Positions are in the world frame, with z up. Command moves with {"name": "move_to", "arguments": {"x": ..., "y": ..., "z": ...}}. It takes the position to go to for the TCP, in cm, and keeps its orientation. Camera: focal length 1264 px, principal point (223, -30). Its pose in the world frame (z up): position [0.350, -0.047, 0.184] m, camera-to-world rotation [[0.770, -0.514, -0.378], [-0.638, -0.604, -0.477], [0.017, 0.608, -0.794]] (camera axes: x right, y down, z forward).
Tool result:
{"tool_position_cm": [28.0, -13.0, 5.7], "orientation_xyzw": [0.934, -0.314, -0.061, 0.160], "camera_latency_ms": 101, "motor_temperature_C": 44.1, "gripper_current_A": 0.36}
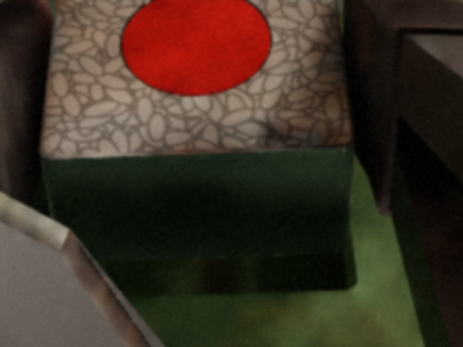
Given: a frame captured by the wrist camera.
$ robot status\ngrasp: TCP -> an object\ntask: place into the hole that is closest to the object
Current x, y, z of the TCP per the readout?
[28.0, -13.0, 5.7]
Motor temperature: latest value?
44.1 C
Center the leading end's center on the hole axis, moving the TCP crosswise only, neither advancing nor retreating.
{"name": "move_to", "arguments": {"x": 28.0, "y": -13.0, "z": 6.1}}
